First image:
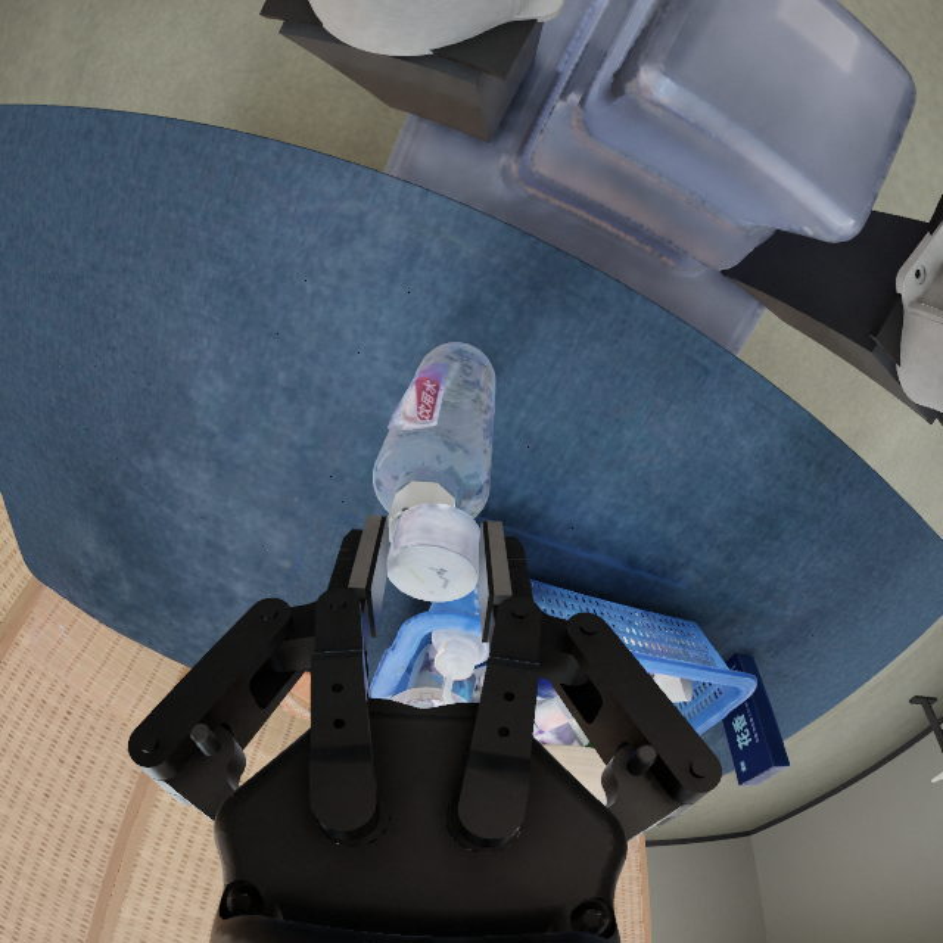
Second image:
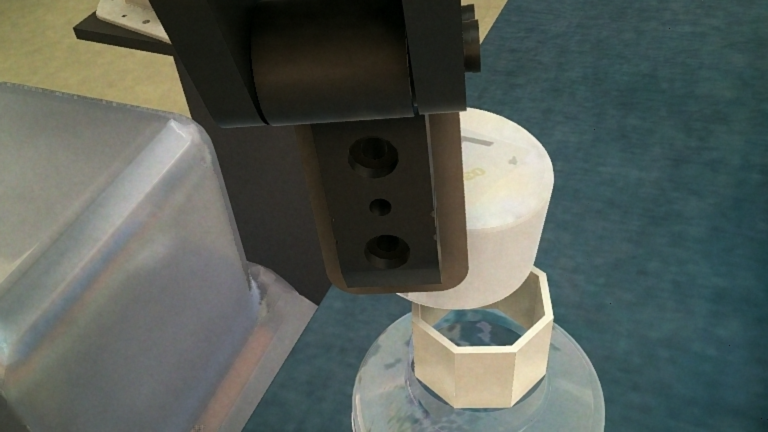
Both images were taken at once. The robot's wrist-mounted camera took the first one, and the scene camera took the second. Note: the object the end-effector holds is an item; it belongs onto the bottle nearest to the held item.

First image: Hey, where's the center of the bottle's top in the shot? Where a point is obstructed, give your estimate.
[418, 533]
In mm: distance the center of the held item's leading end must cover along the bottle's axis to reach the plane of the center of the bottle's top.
5.0 mm
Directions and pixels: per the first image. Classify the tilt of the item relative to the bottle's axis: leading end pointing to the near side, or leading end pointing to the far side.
near side
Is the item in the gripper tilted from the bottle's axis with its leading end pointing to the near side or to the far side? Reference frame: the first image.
near side
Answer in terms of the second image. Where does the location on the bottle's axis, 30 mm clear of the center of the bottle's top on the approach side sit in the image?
[482, 173]
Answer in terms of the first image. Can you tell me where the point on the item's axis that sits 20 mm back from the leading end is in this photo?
[431, 573]
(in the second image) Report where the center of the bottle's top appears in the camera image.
[480, 296]
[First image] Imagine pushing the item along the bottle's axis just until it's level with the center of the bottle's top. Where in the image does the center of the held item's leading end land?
[439, 524]
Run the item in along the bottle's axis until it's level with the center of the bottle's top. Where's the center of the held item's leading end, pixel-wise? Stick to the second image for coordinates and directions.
[447, 263]
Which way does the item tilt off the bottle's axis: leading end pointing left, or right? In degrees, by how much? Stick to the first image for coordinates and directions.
left, 1.0 degrees
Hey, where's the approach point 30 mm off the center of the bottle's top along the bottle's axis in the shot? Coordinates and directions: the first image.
[405, 589]
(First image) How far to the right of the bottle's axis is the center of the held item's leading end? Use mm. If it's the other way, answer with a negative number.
+7.6
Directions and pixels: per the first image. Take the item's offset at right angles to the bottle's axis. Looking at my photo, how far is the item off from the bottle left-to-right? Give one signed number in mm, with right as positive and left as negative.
+7.6 mm
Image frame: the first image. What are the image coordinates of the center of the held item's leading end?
[438, 532]
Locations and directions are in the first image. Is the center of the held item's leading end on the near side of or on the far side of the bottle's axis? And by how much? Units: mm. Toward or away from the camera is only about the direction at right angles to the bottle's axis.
near side, 7.1 mm
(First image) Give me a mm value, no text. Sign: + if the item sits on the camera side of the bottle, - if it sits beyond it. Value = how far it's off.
7.1
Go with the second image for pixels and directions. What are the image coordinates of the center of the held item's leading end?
[447, 246]
